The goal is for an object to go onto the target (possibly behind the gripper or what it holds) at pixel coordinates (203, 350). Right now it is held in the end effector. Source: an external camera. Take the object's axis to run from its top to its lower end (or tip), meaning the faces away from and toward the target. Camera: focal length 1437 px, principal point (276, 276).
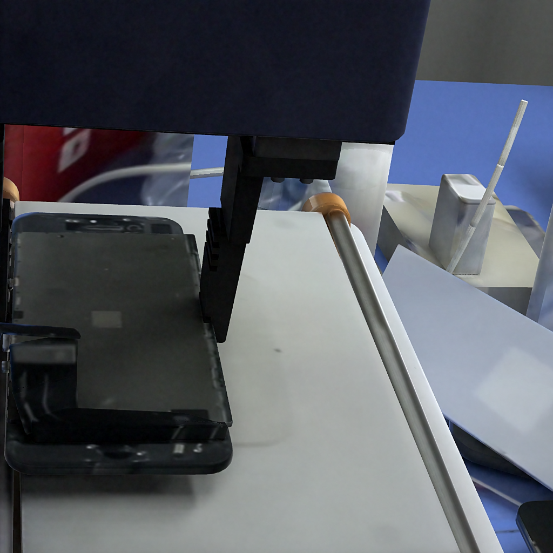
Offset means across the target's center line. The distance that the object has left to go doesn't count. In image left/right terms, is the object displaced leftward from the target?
Yes

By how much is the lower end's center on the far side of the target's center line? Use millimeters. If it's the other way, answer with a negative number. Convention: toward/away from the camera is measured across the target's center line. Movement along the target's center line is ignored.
-12.2

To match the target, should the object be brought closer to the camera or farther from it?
Farther

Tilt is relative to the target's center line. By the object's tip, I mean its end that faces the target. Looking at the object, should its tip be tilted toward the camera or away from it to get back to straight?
toward

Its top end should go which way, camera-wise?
Away from the camera.

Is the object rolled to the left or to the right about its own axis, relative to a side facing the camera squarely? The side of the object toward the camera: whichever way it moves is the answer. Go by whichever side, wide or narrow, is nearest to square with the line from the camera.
Right

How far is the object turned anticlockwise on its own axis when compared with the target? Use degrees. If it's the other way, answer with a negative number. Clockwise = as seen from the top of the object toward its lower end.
-0.6

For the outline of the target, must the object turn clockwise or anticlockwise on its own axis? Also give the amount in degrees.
0.6° anticlockwise

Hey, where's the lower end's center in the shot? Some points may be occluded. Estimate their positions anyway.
(107, 333)

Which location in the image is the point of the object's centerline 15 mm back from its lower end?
(110, 290)

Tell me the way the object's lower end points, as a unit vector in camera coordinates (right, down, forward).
[-0.12, 0.85, 0.52]

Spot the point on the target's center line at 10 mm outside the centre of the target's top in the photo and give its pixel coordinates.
(206, 323)

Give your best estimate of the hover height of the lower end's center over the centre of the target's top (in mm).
11.1

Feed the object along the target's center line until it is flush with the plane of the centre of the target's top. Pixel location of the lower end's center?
(105, 364)
